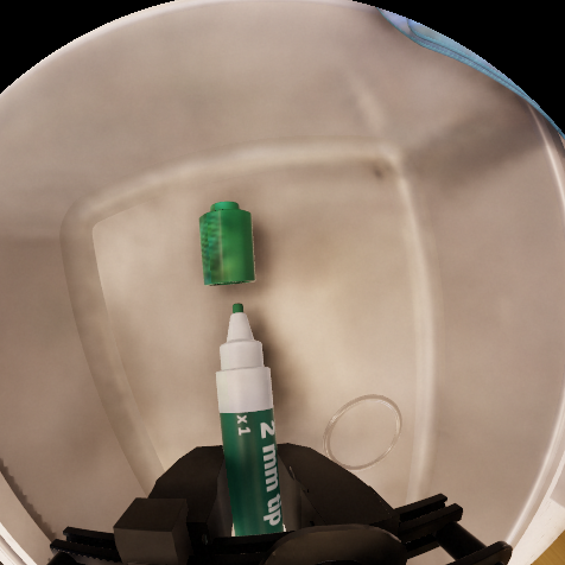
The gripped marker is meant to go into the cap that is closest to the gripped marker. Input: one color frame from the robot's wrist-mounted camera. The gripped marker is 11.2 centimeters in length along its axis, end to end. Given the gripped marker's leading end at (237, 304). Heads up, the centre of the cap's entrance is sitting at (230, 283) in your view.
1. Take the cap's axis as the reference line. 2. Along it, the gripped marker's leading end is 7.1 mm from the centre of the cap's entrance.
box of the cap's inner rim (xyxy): [208, 281, 251, 285]
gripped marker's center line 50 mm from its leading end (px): (250, 455)
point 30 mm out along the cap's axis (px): (237, 371)
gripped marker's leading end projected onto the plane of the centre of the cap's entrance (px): (235, 283)
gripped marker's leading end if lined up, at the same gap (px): (231, 304)
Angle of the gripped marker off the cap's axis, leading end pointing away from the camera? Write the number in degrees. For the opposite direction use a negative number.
19
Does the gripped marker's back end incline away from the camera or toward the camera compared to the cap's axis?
toward
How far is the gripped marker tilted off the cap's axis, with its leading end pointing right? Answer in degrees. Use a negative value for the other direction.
1
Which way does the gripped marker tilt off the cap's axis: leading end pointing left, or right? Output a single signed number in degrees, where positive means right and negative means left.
1
